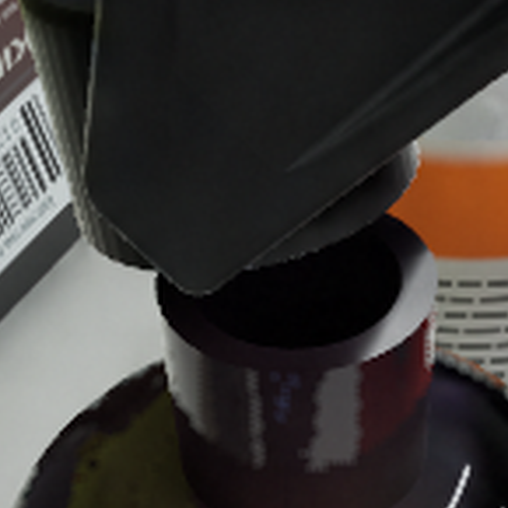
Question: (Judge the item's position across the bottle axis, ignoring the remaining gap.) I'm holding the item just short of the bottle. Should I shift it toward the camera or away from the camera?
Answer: I should shift it toward the camera.

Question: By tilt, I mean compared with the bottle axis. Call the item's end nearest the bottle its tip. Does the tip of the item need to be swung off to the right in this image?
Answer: No.

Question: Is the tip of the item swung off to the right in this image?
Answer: Yes.

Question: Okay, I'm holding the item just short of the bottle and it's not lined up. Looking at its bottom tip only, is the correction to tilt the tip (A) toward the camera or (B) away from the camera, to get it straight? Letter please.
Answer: B

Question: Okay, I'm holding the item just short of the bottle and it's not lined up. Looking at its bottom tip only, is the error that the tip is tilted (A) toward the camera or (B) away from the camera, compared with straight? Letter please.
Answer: A

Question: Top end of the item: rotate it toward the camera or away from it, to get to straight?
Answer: Toward

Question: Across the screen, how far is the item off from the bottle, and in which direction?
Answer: 3.3 mm to the left

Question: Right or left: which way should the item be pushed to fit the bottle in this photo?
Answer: It should be pushed to the right.
